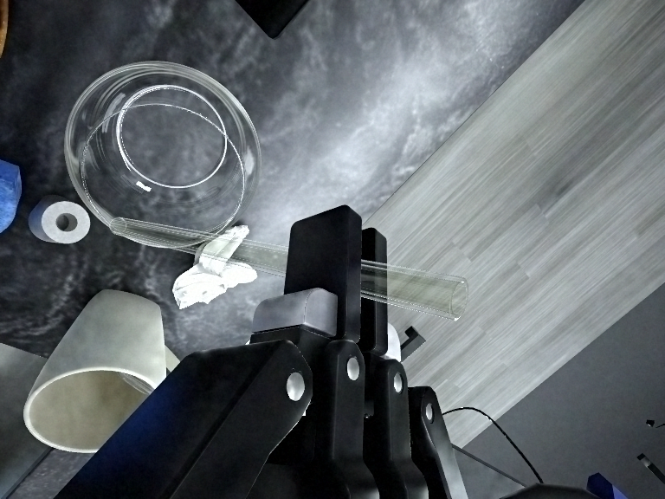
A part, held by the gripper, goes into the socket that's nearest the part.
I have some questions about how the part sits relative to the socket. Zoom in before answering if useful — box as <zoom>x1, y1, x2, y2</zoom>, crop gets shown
<zoom>20, 150, 160, 290</zoom>
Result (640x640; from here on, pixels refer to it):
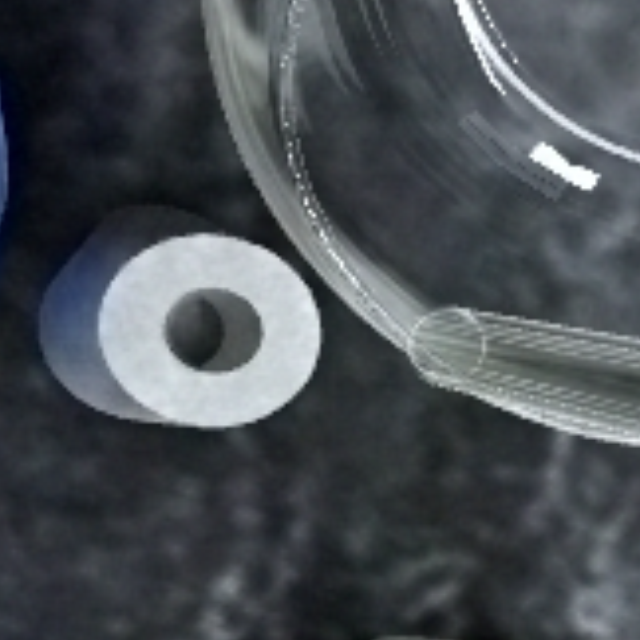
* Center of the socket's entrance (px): (214, 330)
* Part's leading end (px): (446, 346)
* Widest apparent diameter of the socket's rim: 100 px
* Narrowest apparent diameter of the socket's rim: 85 px
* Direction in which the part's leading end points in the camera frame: [-0.74, -0.12, 0.66]
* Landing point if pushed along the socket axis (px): (216, 340)

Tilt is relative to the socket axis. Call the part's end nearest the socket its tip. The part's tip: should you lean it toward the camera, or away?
toward

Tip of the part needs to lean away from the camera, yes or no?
No

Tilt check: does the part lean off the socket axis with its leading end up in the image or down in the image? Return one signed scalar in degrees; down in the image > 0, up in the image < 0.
-4.1

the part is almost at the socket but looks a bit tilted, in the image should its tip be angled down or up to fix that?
its tip should be angled down.

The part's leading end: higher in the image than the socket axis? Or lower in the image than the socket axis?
Lower

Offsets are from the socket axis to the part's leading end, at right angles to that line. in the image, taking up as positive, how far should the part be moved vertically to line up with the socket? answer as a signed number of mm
+1.6 mm
